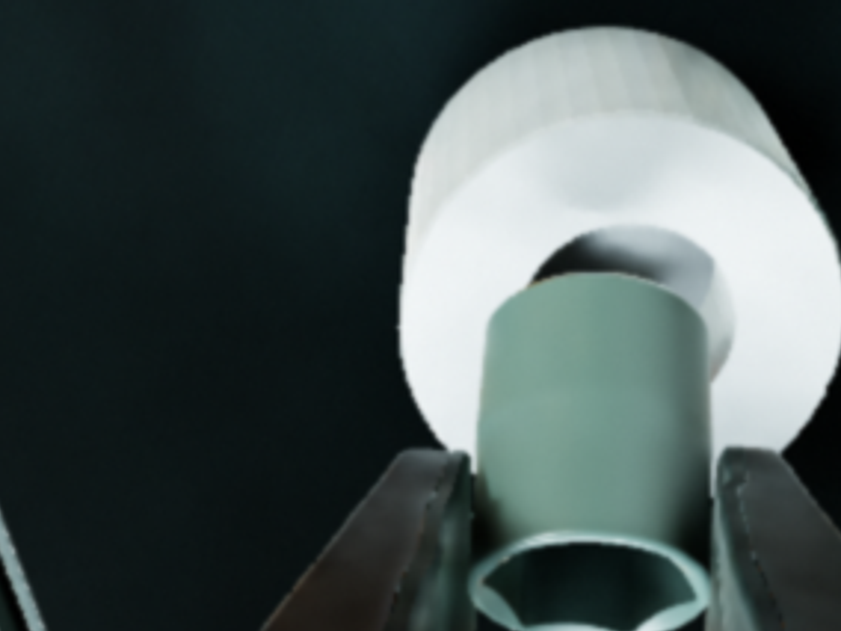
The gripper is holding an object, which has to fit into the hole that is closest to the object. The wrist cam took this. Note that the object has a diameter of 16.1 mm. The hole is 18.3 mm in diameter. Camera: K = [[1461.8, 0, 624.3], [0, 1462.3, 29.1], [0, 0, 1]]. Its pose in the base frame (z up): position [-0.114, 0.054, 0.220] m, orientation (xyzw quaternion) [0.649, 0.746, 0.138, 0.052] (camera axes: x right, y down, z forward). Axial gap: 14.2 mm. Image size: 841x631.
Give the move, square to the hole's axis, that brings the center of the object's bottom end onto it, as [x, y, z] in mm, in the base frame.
[6.3, 4.6, 0.0]
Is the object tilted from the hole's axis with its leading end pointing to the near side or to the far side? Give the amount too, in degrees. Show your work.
If it were straight, the object would be seen about 28° from end-on
It's seen about 57° from end-on
Its tail end leans 57 - 28 = 29° to the far side, so its leading end points to the near side
Answer: near side, 29°
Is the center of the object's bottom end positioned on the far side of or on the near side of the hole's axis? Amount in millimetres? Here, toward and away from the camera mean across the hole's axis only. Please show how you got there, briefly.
Leading end at (597, 333), hole at (627, 326)
Gap along the axis ≈ 14.2 mm
Pushed straight in, it lands at (582, 250)
Its miss has a component of 83.3 px to the near side
Scale that way ≈ 11.08 px/mm
Offset = 83.3 / 11.08 = 7.5 mm
Answer: near side, 7.5 mm
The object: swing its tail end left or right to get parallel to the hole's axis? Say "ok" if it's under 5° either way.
right
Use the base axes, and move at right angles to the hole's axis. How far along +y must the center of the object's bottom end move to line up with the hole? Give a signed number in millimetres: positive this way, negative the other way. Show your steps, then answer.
Move right ≈ 2.3 mm, along [-0.32, 0.95, 0.00]
Move to the far side ≈ 7.5 mm, along [0.95, 0.32, 0.00]
y: 2.3 × 0.95 + 7.5 × 0.32 = 4.6 mm
Answer: 4.6
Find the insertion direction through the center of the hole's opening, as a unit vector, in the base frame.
[0.00, 0.00, -1.00]
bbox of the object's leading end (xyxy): [485, 268, 708, 391]
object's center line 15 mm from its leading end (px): (591, 532)
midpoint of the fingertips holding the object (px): (589, 539)
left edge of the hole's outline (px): (518, 349)
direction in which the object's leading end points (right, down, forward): [0.01, -0.71, 0.70]
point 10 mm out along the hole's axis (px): (640, 387)
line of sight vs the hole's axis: 28°
